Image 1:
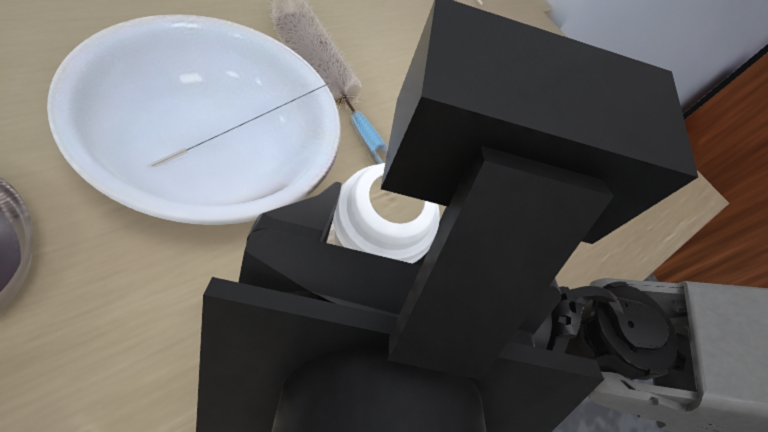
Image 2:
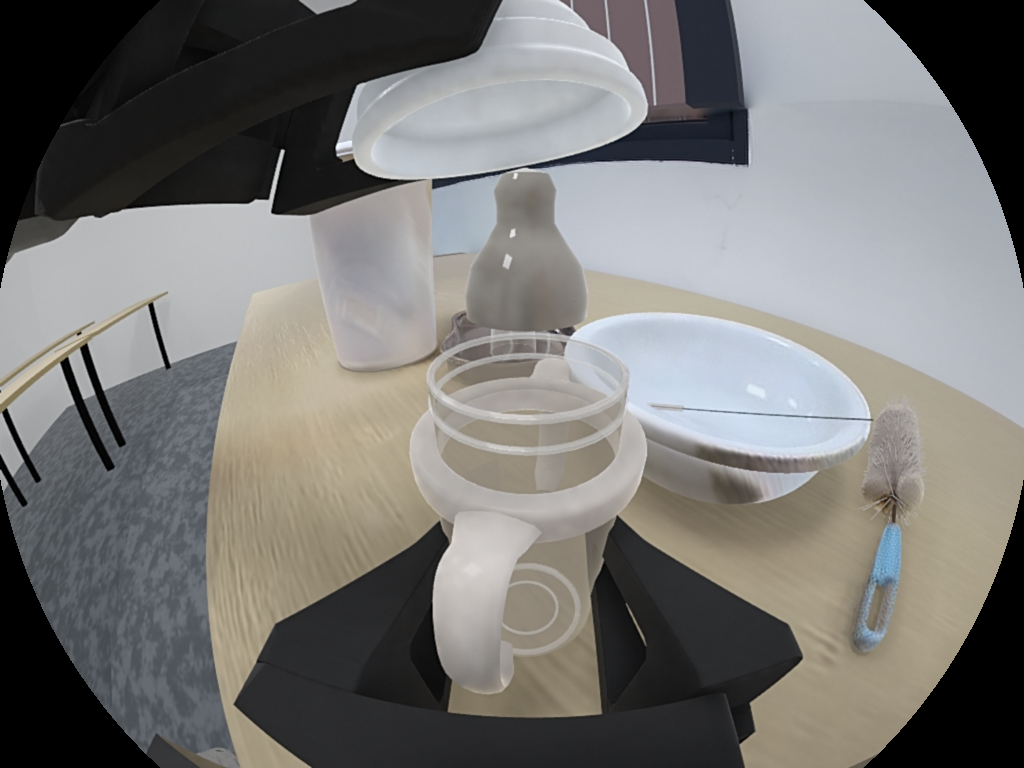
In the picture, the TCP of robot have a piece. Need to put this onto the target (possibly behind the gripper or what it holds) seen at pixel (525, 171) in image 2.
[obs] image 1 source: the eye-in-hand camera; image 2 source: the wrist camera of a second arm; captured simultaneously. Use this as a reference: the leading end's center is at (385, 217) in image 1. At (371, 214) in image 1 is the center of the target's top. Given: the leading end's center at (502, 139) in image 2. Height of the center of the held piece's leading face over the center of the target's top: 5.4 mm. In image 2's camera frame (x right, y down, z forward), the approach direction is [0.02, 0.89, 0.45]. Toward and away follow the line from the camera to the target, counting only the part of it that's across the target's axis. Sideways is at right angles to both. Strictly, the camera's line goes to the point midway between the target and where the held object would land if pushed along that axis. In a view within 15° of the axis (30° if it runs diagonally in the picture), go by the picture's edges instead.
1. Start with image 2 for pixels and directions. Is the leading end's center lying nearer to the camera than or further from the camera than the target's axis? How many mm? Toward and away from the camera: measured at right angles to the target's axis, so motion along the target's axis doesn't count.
nearer, 5.7 mm
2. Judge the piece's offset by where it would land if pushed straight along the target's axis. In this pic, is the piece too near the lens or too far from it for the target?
Too near
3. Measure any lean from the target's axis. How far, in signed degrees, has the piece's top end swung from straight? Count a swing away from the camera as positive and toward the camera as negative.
+5°
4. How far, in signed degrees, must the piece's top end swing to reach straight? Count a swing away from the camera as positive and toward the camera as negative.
-5°
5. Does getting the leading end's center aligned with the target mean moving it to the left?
no
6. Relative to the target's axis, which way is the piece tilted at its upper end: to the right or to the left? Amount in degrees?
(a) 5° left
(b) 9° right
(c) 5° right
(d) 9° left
d
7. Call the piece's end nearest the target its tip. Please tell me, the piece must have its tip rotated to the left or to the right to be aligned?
To the left.
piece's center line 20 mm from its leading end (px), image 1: (395, 200)
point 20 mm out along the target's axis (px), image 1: (384, 191)
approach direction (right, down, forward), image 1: [-0.32, 0.52, 0.80]
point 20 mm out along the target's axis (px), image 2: (522, 79)
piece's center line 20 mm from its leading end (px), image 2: (483, 51)
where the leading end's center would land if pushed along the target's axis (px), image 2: (503, 167)
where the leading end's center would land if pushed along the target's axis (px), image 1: (381, 223)
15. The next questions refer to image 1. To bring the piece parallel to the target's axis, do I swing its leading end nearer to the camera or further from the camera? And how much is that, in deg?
nearer, 11°
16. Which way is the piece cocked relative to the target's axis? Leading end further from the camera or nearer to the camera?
further
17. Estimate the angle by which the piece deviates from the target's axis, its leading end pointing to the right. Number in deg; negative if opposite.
+1
